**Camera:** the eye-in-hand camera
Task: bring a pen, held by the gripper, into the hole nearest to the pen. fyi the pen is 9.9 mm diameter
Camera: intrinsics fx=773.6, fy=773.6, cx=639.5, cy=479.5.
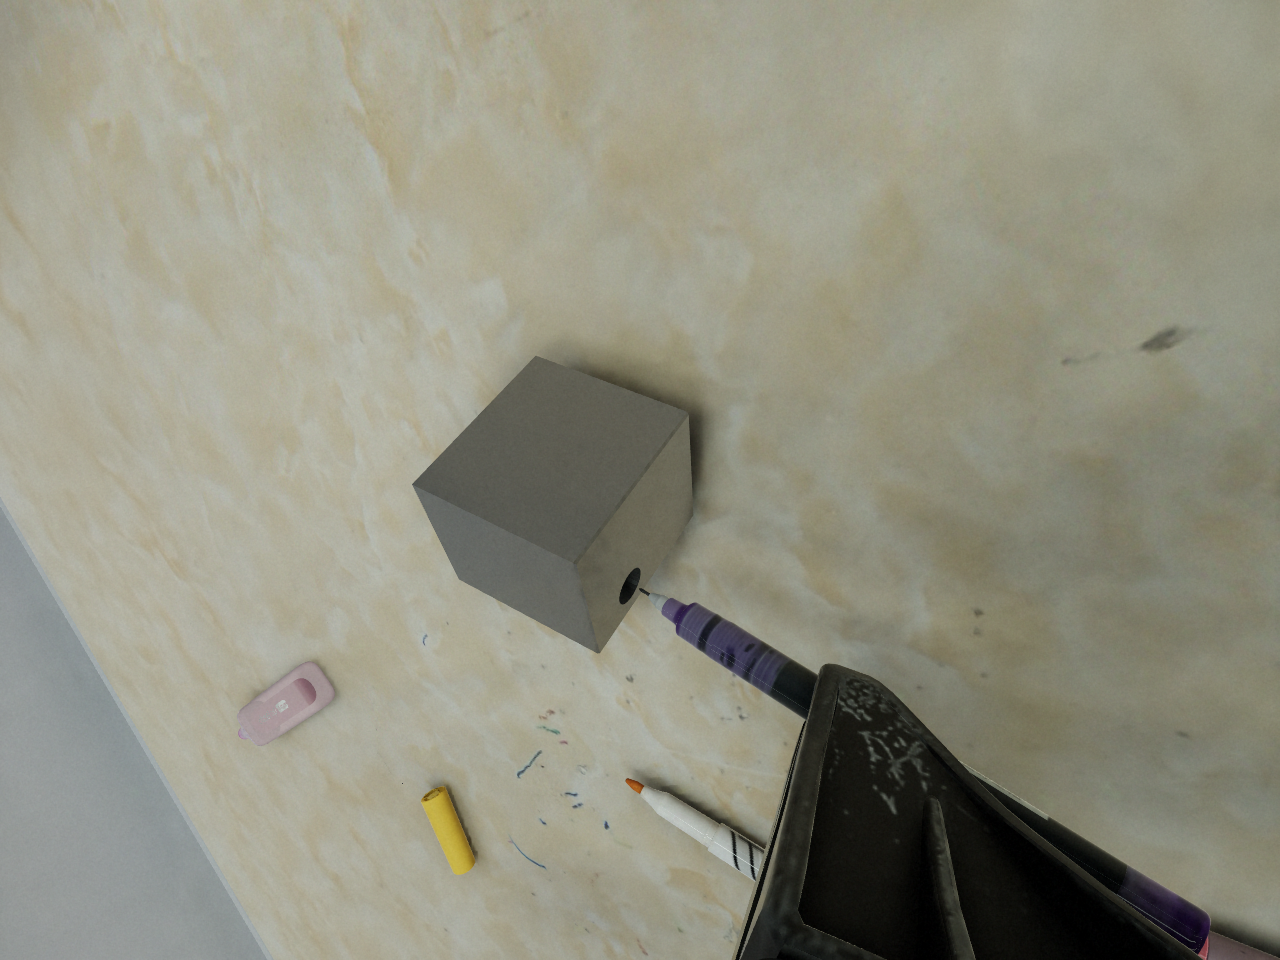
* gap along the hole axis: 5.5 mm
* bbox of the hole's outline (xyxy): [619, 567, 640, 604]
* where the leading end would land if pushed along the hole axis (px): [620, 579]
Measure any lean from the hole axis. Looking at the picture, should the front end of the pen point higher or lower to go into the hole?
lower
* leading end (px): [639, 588]
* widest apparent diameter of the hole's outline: 40 px
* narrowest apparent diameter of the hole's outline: 14 px
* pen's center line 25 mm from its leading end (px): [721, 640]
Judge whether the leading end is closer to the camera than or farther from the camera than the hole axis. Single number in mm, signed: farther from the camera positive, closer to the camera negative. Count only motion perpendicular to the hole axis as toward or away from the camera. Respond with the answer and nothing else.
-8.4
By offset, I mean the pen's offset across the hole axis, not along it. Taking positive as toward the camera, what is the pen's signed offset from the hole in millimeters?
+8.4 mm
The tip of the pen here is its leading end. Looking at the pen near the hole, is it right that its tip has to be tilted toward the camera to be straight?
Yes
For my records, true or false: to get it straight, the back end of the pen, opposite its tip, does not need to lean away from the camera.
False
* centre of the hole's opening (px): [630, 586]
